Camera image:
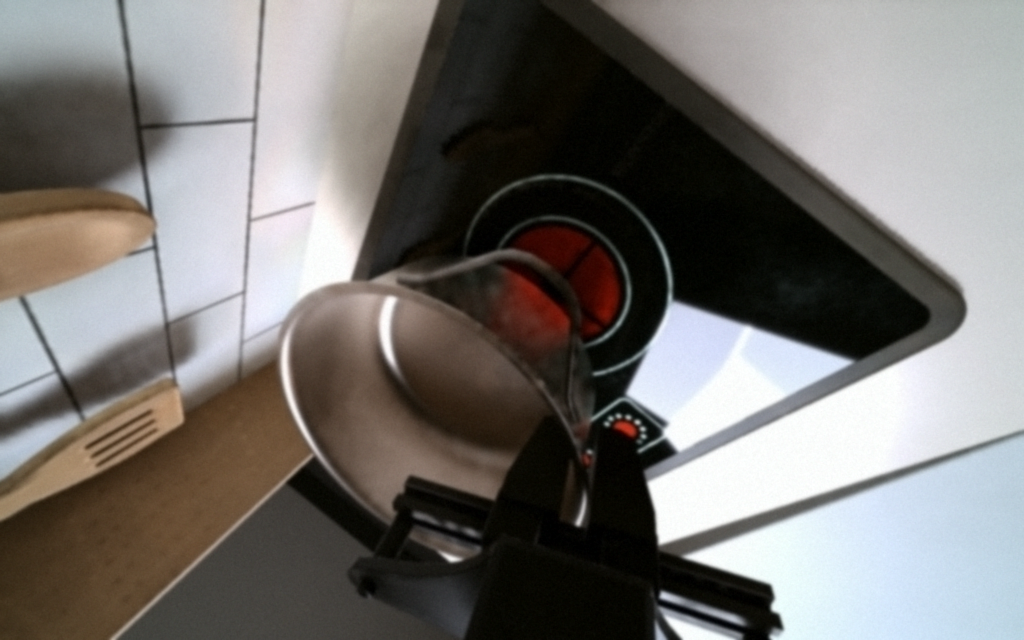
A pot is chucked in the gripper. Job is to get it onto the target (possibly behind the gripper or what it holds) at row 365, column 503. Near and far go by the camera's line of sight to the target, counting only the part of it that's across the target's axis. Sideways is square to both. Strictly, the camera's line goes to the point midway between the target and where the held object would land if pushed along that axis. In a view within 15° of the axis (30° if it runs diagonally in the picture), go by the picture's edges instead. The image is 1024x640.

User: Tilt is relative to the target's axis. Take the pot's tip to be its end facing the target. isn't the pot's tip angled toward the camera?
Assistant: no

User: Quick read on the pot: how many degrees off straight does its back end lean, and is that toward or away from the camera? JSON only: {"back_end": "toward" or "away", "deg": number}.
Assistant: {"back_end": "toward", "deg": 4}

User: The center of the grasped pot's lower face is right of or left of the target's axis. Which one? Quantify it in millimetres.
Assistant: Left, 9.8 mm

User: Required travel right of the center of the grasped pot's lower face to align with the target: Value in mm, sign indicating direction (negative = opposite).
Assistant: 9.8

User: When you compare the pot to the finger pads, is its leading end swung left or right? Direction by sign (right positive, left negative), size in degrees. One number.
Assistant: 6

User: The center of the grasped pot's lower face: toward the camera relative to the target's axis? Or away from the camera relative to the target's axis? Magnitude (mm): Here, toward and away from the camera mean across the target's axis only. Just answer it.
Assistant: Toward, 11.2 mm

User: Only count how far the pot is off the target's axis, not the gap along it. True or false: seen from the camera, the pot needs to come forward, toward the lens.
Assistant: False

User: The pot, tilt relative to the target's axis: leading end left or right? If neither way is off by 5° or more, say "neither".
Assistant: neither
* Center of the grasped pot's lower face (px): (478, 364)
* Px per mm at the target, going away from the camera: 1.4
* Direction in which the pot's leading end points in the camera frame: [0.37, -0.45, 0.81]
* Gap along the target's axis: 21.0 mm
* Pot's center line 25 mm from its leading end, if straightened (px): (449, 399)
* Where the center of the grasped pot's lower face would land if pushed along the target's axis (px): (498, 341)
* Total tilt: 4°
